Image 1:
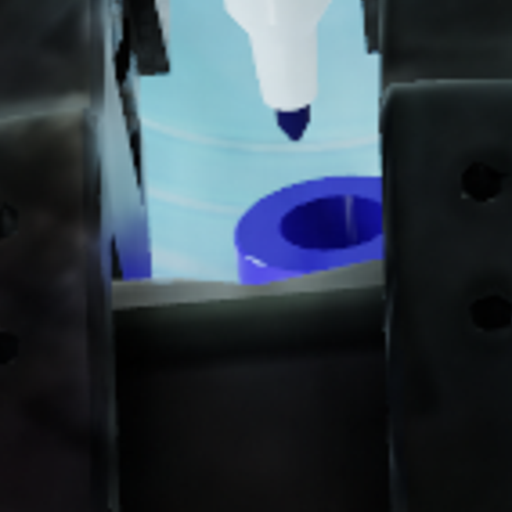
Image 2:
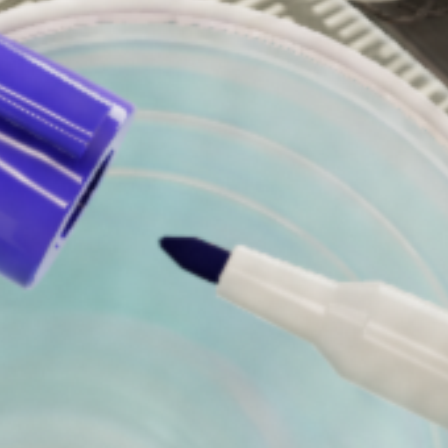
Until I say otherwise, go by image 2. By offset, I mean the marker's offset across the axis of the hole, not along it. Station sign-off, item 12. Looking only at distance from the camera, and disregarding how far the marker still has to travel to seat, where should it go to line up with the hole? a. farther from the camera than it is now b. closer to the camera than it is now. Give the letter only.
b
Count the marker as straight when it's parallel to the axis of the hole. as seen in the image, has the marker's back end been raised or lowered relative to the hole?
it's been raised.
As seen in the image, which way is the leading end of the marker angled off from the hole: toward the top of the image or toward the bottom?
bottom
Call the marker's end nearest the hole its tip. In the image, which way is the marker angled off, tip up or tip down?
Tip down
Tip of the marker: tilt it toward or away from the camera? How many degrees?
Toward, 7.8°
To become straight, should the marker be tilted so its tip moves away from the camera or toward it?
It should be tilted so its tip moves toward the camera.
